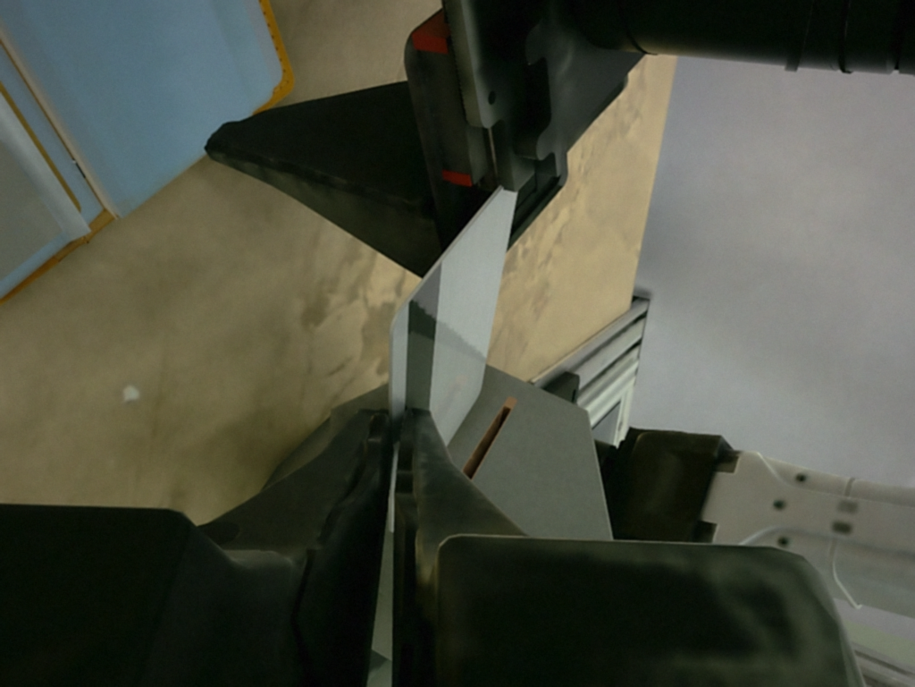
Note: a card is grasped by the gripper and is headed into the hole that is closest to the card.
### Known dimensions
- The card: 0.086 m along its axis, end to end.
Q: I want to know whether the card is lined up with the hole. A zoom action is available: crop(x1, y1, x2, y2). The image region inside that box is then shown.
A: crop(140, 70, 700, 630)
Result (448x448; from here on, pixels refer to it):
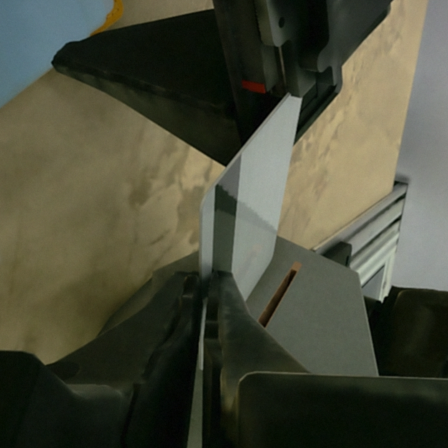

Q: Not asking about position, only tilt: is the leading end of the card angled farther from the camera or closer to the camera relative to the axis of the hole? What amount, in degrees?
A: closer, 1.2 deg

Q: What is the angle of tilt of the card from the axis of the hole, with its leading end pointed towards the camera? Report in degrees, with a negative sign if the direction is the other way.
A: 1.2

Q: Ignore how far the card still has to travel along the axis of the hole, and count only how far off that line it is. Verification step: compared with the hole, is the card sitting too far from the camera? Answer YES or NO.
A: YES

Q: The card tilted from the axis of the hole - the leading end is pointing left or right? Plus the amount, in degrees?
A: right, 0.6 deg

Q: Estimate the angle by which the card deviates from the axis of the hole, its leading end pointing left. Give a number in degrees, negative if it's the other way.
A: -0.6

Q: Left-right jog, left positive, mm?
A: -9 mm

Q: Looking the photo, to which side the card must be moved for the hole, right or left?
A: Right
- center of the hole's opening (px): (260, 325)
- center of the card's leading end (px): (238, 310)
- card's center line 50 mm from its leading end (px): (248, 223)
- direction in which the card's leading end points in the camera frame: [-0.08, 0.64, 0.77]
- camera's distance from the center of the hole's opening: 20.6 cm
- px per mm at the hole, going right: 2.7
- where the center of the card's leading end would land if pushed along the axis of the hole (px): (237, 317)
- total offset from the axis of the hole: 9 mm
